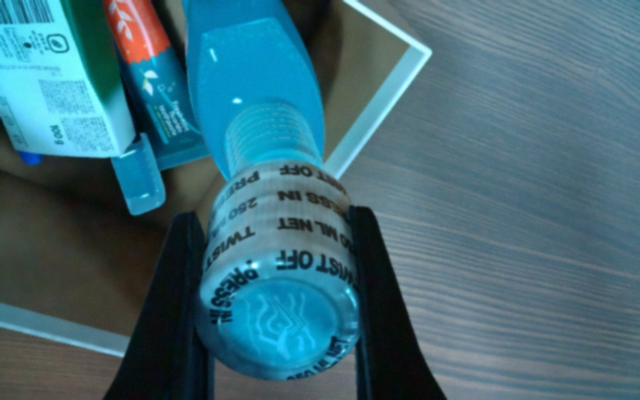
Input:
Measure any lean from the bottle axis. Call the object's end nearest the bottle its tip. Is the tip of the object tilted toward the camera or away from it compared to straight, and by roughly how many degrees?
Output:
Away from the camera, 6°
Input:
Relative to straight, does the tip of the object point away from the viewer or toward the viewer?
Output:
away
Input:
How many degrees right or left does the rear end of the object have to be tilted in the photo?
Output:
9° right.
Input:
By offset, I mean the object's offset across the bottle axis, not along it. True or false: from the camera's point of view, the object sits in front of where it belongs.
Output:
True
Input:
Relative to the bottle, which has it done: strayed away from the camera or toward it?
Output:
toward
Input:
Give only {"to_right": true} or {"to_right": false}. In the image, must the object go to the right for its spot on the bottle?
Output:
{"to_right": true}
